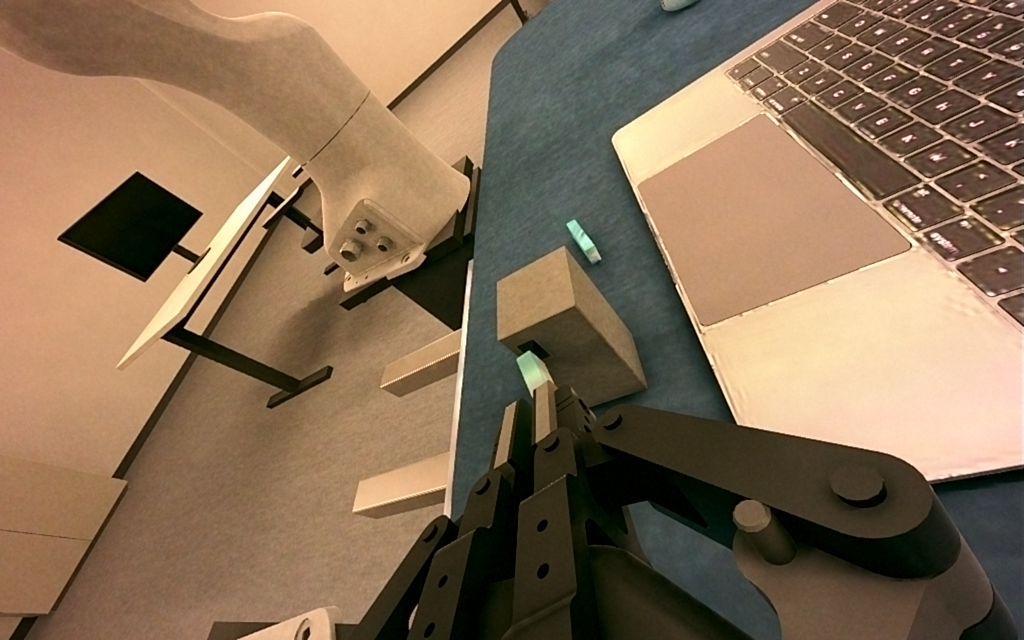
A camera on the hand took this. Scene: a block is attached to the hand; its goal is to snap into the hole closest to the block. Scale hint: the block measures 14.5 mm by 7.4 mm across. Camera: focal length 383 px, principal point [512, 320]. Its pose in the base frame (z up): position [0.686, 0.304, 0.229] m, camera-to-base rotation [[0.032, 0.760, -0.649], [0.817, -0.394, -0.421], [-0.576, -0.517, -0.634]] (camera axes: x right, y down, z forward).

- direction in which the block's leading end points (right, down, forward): [-0.31, -0.68, 0.67]

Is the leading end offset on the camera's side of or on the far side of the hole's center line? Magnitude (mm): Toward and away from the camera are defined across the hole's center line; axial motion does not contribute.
0.3 mm to the camera's side
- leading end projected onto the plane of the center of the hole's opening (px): [529, 351]

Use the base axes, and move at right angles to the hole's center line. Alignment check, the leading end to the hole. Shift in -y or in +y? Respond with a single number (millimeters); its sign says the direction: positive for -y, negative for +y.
-1.6
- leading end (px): [530, 360]

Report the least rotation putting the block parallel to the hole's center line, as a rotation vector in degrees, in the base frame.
[0, -6, -15]

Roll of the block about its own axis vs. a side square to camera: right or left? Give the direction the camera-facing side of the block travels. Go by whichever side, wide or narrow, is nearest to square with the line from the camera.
left

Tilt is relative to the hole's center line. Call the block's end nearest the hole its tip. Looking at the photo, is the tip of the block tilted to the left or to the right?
To the left.

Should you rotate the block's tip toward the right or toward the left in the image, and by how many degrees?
Toward the right, 16.3°
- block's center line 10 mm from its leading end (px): [538, 378]
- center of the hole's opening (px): [533, 351]
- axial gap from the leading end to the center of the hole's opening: 5.3 mm
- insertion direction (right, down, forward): [-0.03, -0.76, 0.65]

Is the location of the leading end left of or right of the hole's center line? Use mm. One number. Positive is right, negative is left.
-2.0
